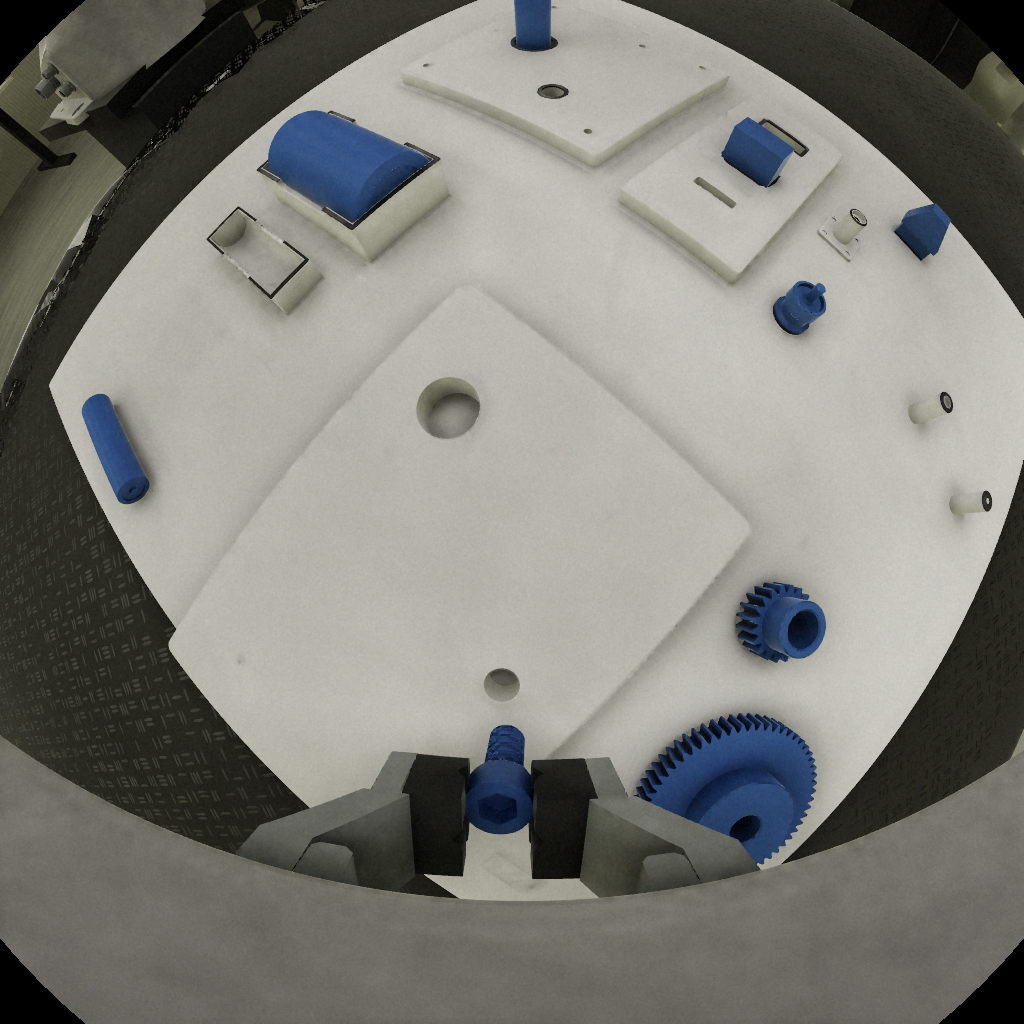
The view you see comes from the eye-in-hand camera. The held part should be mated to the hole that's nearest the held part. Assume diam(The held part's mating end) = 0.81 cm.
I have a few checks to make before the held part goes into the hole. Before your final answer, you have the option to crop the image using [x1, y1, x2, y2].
[420, 590, 610, 780]
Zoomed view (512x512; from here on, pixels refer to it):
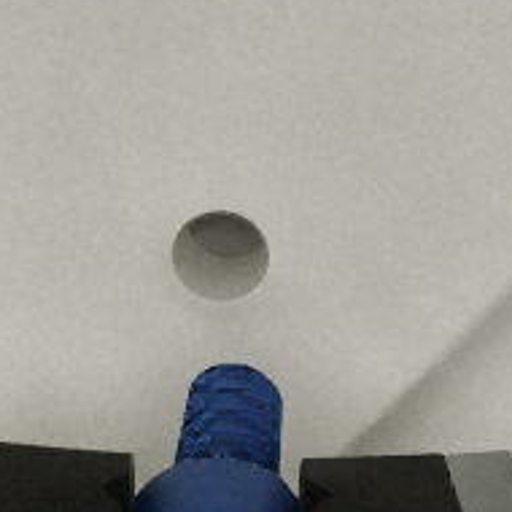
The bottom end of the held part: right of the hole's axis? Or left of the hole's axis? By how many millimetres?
3.6 mm right
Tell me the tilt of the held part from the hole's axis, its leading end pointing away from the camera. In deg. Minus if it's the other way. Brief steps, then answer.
If it were straight, the held part would be seen about 25° from end-on
It's seen about 28° from end-on
Its rear end leans 28 - 25 = 3° away from the camera, so its leading end points towards the camera
Answer: -3
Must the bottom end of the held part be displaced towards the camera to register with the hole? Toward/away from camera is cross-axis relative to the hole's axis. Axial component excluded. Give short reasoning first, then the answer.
Leading end at [235, 402], hole at [220, 257]
Gap along the axis ≈ 14.1 mm
Pushed straight in, it lands at [243, 343]
Its miss has a component of 81.2 px away from the camera
Scale that way ≈ 9.6 px/mm
Offset = 81.2 / 9.6 = 8.5 mm
Answer: Yes
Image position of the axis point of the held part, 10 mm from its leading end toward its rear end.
[227, 459]
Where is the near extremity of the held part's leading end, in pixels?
[242, 361]
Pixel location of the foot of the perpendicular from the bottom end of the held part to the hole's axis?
[209, 307]
